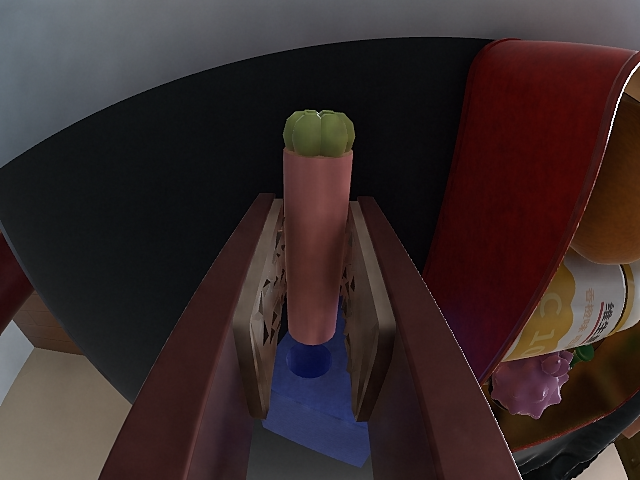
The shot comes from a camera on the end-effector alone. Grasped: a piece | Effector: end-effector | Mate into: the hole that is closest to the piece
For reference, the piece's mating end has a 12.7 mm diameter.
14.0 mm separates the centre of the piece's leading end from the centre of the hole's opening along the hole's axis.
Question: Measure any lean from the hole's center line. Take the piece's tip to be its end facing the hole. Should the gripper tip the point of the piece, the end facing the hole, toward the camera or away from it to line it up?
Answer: Away from it
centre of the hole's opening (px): (309, 359)
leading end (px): (311, 331)
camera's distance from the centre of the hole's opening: 9.5 cm
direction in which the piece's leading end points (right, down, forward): [-0.04, 0.86, 0.50]
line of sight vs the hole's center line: 35 degrees
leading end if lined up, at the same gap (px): (310, 329)
